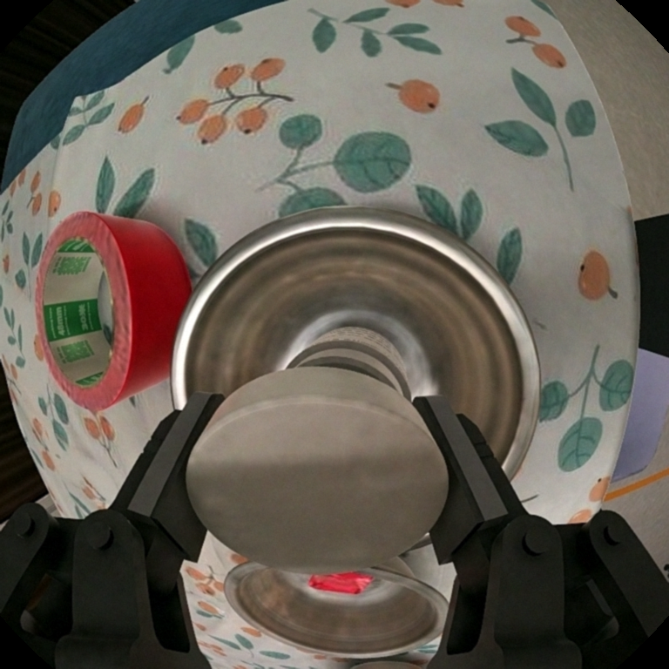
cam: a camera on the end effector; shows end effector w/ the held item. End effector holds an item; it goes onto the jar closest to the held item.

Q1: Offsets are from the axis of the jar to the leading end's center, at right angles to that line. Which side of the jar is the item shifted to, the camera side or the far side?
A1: The camera side, 2 mm.

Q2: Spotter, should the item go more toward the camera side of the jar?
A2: No

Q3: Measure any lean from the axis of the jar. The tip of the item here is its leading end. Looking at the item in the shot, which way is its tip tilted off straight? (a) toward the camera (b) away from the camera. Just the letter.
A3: a

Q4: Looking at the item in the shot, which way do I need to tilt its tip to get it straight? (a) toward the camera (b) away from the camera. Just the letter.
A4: b

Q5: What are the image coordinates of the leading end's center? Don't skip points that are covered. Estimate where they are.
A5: (317, 472)

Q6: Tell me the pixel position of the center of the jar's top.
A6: (336, 423)

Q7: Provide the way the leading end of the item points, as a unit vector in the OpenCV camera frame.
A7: [-0.03, -0.27, 0.96]

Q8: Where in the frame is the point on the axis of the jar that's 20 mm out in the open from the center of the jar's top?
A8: (324, 457)

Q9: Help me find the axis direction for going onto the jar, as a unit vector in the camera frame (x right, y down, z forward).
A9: [0.16, -0.16, 0.97]

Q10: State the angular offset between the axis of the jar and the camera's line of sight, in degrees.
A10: 28

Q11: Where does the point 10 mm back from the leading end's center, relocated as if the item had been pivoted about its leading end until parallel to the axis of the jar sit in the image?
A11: (306, 501)
